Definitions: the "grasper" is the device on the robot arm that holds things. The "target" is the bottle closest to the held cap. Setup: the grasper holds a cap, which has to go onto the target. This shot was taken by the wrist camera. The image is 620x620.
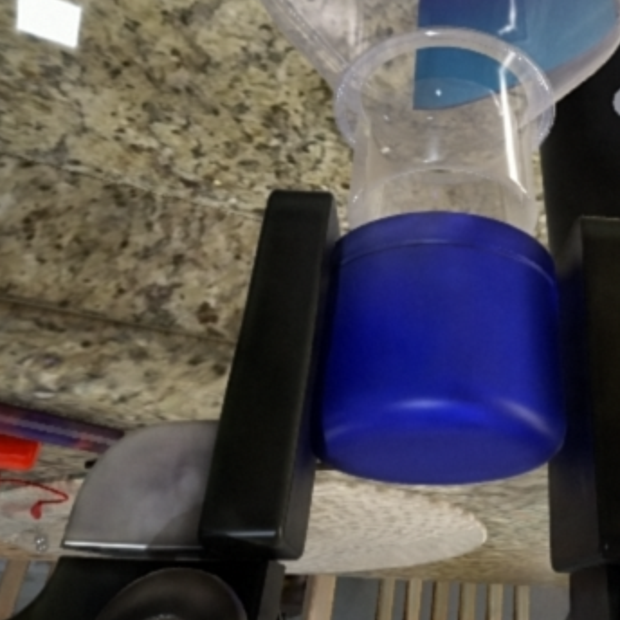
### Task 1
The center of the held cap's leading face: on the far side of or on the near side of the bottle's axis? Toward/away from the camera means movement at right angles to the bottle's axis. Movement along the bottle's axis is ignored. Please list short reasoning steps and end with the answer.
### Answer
Leading end at (440, 276), bottle at (442, 220)
Gap along the axis ≈ 5.9 mm
Pushed straight on, it lands at (440, 239)
Its miss has a component of 18.3 px to the far side
Scale that way ≈ 4.12 px/mm
Offset = 18.3 / 4.12 = 4.4 mm
Final answer: Far side

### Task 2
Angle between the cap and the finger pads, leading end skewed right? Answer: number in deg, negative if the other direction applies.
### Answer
-1

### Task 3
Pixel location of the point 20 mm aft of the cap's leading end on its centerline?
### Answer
(435, 428)

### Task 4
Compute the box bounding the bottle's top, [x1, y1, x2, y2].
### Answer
[346, 160, 537, 269]

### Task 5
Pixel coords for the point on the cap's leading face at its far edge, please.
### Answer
(439, 326)

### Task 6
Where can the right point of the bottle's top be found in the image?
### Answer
(537, 222)

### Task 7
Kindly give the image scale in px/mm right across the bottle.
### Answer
7.5

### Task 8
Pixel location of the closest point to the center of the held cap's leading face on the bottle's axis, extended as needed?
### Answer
(442, 258)

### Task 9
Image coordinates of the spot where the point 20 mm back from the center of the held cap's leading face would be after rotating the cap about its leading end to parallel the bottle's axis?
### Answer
(437, 427)

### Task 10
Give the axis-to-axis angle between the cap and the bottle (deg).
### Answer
1 deg
